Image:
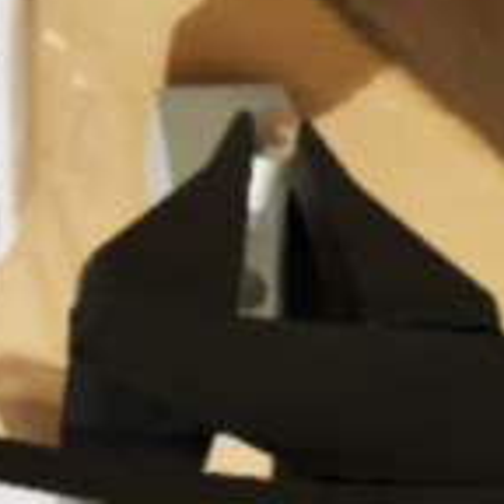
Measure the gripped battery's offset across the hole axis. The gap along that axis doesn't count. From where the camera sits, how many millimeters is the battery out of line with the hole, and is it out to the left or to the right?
3.3 mm, to the left
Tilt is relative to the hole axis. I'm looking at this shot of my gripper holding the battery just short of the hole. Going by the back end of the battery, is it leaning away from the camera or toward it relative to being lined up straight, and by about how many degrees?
Toward the camera, 13°
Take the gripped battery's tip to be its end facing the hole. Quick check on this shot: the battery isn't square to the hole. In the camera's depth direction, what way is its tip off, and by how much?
Away from the camera, 13°
